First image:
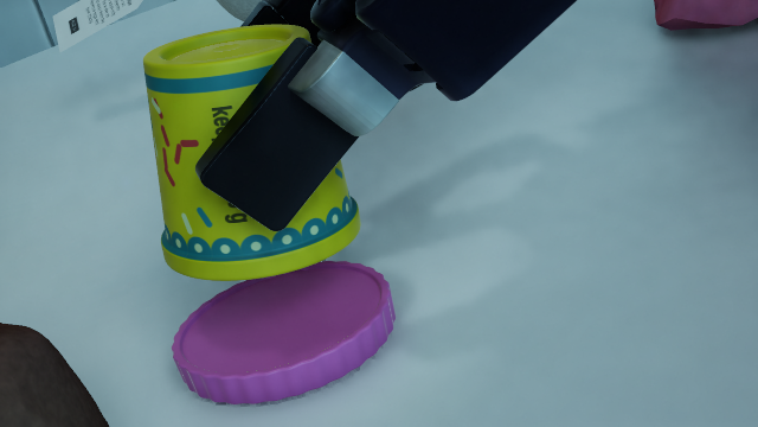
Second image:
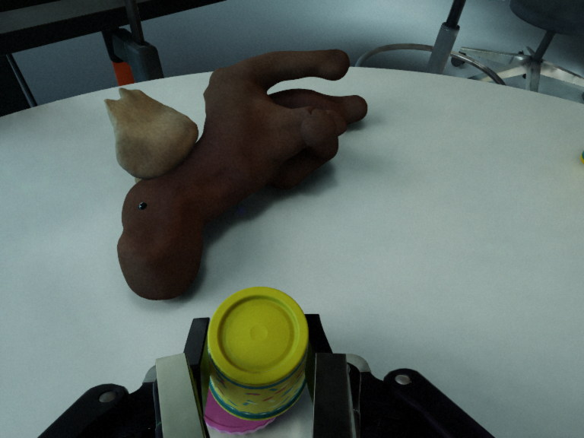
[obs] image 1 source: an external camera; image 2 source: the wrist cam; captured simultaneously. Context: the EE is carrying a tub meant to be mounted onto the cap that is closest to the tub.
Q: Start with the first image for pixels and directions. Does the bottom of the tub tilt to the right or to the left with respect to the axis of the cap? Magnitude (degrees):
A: left, 7 degrees
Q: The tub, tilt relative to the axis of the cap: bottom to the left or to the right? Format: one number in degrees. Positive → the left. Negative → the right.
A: 7
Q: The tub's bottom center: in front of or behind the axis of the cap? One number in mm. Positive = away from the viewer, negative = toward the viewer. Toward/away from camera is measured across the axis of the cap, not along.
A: 8.9
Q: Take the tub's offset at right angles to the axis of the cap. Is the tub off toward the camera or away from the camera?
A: away from the camera
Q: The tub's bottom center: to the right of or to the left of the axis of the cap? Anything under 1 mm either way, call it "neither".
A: right
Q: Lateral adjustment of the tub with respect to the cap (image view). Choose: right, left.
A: Left
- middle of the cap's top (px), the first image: (281, 317)
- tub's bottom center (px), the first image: (263, 239)
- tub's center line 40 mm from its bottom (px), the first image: (231, 74)
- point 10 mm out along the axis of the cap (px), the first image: (269, 280)
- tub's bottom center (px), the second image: (258, 365)
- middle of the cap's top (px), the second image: (240, 374)
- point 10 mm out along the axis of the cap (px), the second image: (240, 366)
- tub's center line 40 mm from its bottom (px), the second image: (258, 337)
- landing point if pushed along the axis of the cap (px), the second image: (258, 378)
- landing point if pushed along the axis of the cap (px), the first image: (283, 300)
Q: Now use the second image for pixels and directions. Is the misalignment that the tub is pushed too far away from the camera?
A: No
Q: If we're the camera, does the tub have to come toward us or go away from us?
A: away from us
